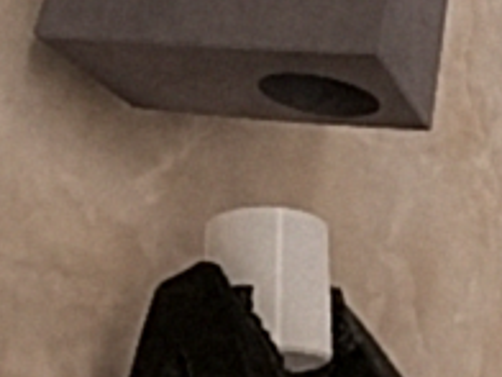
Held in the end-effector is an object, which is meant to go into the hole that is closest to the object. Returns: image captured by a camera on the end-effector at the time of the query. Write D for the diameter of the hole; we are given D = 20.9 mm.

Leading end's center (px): [266, 229]
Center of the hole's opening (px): [318, 96]
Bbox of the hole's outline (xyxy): [257, 72, 380, 117]
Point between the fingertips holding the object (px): [251, 293]
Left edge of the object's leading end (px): [206, 227]
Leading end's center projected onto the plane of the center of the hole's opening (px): [293, 94]
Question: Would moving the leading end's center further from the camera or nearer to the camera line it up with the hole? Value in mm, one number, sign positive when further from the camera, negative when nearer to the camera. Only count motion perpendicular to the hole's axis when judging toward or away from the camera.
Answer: -2
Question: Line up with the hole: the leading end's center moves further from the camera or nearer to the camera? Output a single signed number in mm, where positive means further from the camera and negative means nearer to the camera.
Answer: -2
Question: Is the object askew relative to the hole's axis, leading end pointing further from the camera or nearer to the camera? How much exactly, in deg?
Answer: 13° further
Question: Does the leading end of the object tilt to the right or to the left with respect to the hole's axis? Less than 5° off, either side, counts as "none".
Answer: Left
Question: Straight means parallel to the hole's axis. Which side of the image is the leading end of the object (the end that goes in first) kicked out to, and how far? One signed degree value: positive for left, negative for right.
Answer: 10°
